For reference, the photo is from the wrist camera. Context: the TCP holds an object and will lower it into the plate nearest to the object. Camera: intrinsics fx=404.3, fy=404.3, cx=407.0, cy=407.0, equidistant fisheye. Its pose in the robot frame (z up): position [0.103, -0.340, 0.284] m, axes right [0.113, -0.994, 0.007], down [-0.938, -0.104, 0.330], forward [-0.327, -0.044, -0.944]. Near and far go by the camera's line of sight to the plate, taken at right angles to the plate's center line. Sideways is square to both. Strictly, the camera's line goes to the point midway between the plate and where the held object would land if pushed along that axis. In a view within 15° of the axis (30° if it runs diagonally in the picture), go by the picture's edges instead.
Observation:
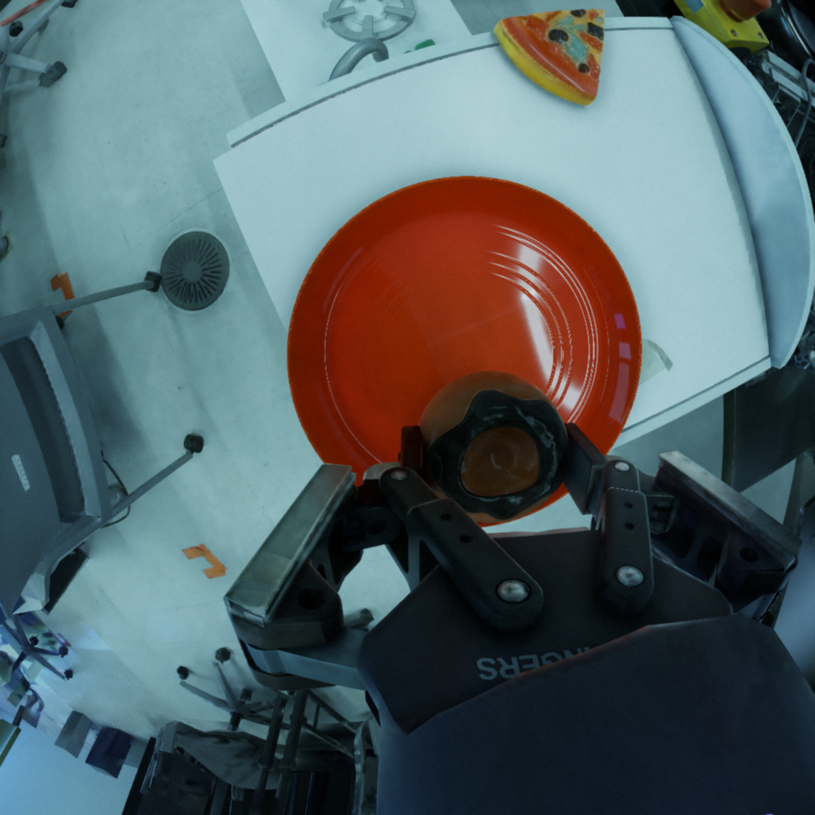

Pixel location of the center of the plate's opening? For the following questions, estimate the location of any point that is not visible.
(478, 367)
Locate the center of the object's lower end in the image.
(487, 441)
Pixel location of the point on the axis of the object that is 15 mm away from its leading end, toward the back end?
(495, 454)
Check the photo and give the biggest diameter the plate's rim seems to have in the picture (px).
348
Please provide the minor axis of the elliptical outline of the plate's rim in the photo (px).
341
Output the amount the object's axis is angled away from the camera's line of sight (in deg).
23.9
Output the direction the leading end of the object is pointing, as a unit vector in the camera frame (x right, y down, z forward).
[-0.02, -0.27, 0.96]
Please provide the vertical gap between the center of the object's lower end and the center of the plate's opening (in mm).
32.0
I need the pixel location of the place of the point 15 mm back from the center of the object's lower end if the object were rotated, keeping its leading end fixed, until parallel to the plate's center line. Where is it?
(494, 456)
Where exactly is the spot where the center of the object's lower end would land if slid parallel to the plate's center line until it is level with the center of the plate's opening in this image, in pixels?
(475, 414)
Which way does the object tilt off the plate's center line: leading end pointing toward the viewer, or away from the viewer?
Away
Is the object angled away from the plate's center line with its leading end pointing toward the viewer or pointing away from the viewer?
Away
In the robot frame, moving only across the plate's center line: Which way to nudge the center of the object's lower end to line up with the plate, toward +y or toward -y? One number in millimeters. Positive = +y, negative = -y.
2.4
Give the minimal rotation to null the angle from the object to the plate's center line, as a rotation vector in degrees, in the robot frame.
[0, -4, 0]
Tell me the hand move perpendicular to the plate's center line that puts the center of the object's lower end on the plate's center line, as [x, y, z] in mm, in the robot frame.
[23.7, 2.4, 0.0]
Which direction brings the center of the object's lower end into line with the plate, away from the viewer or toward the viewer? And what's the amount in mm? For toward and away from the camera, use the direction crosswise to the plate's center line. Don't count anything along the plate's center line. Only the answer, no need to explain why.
20.2 mm toward
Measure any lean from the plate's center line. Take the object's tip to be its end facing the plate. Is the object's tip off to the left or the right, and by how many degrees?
The left, 2.4°
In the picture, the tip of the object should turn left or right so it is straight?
right
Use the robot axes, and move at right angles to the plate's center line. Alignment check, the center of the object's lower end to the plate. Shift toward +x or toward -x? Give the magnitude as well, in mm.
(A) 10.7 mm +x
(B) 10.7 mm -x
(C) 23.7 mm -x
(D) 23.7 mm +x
D
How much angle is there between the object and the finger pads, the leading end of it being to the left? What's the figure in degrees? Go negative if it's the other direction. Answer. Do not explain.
2.0
